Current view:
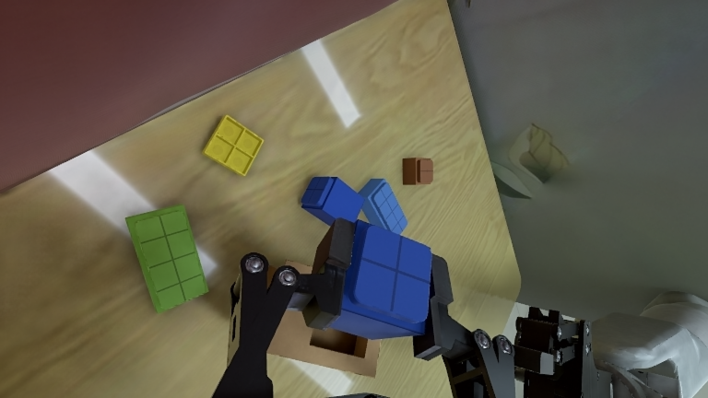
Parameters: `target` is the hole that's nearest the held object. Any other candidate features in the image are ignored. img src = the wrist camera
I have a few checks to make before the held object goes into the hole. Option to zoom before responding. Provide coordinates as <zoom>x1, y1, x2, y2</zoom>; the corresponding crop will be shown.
<zoom>230, 178, 450, 398</zoom>
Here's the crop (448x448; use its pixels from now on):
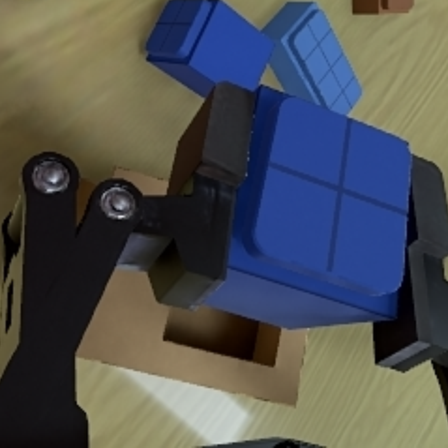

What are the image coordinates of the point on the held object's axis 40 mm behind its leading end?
x=330, y=194

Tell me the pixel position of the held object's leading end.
x=240, y=234

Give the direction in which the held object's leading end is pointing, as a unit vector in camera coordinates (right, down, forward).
[-0.39, 0.43, 0.82]

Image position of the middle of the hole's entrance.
x=232, y=292

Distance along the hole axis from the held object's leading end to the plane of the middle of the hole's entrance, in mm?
Hard to tell from nearly end-on: probably 49 to 69 mm. A side view would help.

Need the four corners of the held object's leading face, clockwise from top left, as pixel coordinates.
x=192, y=145, x=314, y=188, x=292, y=330, x=152, y=289

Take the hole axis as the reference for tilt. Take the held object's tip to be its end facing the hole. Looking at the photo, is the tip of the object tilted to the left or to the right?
To the left.

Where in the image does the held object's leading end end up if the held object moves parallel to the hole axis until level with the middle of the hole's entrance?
x=198, y=254

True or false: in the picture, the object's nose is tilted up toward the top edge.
False

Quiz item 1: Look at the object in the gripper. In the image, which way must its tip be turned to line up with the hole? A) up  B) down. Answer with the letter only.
A

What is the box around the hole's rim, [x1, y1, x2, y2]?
[161, 220, 295, 367]

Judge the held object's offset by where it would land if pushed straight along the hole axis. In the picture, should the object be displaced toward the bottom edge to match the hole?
Yes

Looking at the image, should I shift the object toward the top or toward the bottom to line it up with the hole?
Shift it toward the bottom of the image.
